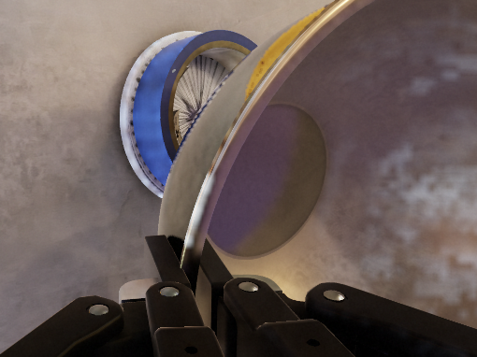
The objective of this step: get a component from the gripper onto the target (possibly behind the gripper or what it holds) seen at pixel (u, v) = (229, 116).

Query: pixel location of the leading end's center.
[265, 182]
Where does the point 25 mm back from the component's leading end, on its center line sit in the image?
[303, 198]
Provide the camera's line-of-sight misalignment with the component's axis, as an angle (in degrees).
46
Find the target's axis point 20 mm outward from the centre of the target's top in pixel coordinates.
[257, 113]
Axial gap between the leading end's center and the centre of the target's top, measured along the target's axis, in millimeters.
29 mm
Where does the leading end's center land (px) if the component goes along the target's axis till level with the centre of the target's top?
[223, 179]
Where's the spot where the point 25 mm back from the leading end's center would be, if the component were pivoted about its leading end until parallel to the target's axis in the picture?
[308, 185]
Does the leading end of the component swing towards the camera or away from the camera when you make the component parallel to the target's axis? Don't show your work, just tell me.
towards
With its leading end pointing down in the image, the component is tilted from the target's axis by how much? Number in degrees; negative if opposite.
-14
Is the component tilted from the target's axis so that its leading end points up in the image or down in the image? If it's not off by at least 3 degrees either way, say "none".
up
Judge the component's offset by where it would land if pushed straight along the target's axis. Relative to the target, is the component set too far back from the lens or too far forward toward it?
Too far forward toward the lens, 4 mm.
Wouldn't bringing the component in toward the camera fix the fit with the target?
No
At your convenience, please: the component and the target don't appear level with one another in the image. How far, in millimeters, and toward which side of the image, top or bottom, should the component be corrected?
Toward the top, 35 mm
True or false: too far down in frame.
True
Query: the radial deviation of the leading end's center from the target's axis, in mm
35
